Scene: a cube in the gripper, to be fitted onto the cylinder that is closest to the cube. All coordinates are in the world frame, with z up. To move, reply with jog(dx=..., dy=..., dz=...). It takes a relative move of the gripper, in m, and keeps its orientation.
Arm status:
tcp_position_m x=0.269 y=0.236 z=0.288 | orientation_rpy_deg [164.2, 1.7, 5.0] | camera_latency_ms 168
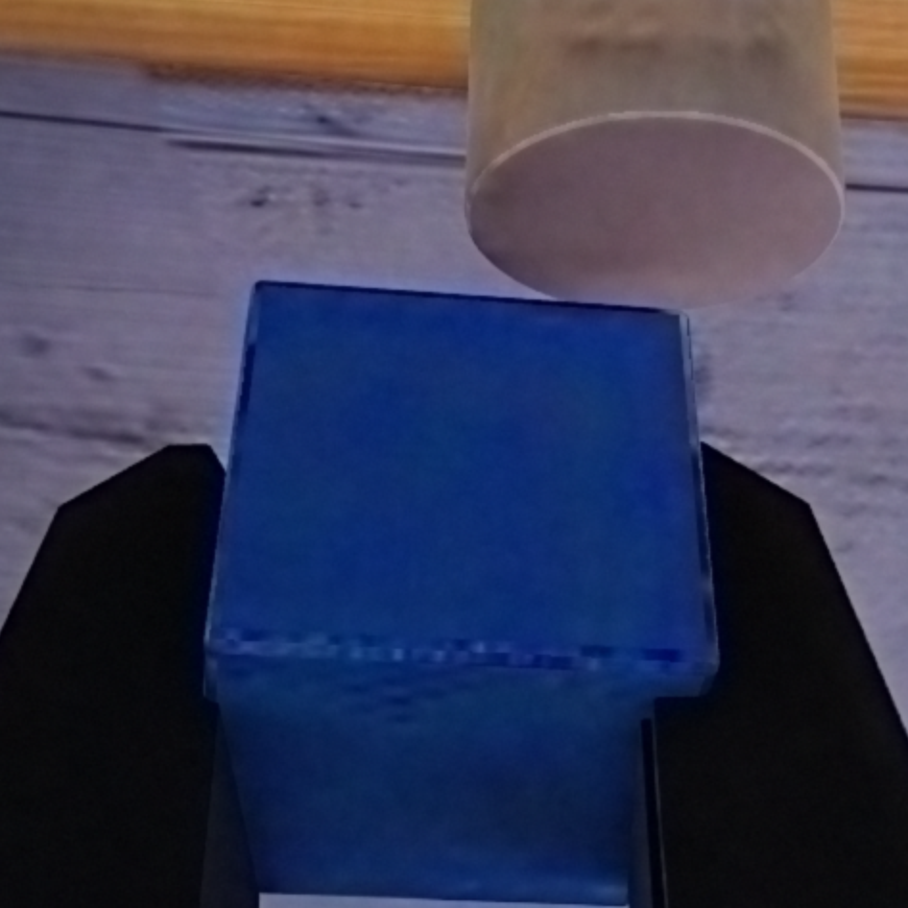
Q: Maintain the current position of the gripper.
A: jog(dx=0.000, dy=0.000, dz=0.000)
